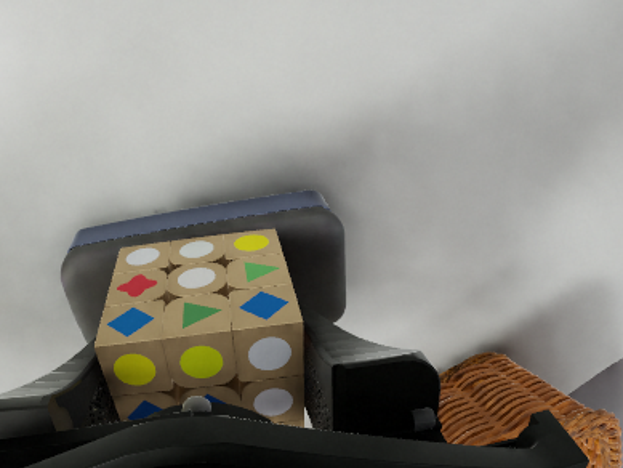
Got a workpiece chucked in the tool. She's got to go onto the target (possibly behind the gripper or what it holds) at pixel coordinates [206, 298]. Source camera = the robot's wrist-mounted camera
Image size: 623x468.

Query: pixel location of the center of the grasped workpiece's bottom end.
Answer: (207, 302)
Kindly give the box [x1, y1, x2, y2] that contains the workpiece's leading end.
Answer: [119, 227, 282, 364]
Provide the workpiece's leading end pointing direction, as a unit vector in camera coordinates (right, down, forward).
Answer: [-0.05, -0.57, 0.82]
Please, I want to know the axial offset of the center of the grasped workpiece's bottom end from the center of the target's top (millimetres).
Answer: 5.6 mm
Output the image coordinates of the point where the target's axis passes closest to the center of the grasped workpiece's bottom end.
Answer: (206, 307)
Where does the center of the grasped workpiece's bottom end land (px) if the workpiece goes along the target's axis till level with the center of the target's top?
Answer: (206, 293)
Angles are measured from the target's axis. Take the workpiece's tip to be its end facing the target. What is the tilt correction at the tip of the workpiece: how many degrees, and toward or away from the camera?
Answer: 5° toward the camera
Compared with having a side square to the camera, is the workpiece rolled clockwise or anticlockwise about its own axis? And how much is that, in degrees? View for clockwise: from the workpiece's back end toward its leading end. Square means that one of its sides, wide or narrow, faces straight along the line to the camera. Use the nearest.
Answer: anticlockwise, 7°
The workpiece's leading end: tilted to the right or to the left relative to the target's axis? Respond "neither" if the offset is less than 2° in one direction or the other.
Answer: neither
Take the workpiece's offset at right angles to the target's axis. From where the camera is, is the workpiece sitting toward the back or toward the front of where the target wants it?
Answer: front
